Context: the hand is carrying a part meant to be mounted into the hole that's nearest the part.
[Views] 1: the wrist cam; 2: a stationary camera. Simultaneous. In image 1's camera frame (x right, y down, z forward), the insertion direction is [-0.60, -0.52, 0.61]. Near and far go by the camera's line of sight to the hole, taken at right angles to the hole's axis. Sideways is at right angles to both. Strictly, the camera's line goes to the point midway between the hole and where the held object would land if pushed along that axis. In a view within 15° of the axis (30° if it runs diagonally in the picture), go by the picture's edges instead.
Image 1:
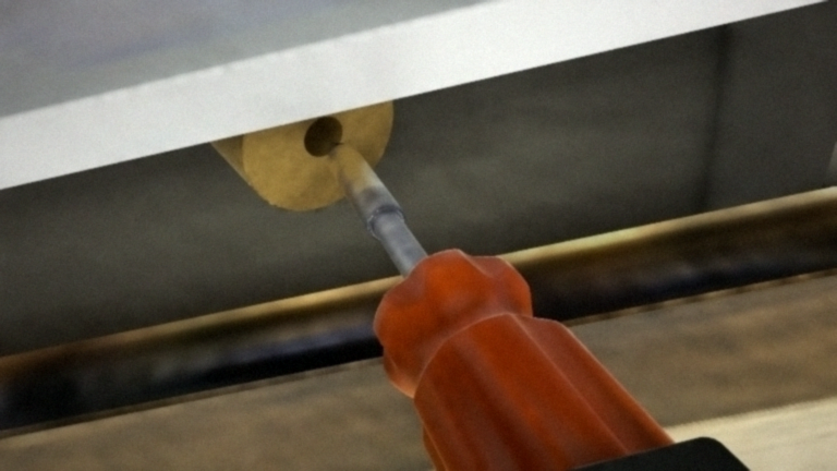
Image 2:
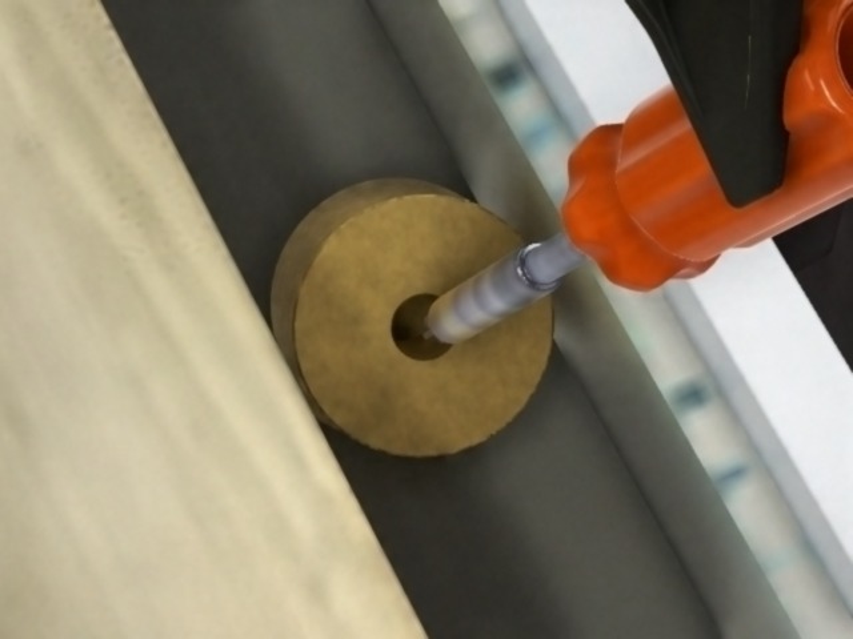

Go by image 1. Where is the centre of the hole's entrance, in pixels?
(323, 136)
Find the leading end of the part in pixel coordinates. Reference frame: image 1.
(334, 146)
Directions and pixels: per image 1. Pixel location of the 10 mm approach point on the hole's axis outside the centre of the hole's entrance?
(340, 150)
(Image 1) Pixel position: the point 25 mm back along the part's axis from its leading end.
(352, 172)
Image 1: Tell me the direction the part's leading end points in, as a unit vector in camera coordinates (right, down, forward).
[-0.31, -0.41, 0.86]
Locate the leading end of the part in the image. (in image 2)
(428, 333)
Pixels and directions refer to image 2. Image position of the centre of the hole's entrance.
(424, 327)
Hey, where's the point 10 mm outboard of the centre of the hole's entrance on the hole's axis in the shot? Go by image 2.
(433, 334)
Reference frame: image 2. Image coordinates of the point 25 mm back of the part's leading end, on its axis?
(471, 307)
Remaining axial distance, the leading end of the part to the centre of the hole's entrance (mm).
6 mm
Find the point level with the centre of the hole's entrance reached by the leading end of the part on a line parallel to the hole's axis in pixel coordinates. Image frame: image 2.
(422, 328)
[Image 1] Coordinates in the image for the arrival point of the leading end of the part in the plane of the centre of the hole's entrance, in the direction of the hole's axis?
(324, 137)
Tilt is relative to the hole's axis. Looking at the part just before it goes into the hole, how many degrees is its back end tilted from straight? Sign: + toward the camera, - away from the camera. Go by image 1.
+22°
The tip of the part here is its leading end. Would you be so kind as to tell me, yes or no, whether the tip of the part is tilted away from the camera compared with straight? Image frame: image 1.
Yes
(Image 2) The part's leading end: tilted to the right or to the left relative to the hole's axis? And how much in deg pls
11° left
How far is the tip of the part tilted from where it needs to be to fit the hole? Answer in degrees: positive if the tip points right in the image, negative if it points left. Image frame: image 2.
-11°
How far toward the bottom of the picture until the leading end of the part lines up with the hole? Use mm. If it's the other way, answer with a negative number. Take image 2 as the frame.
0
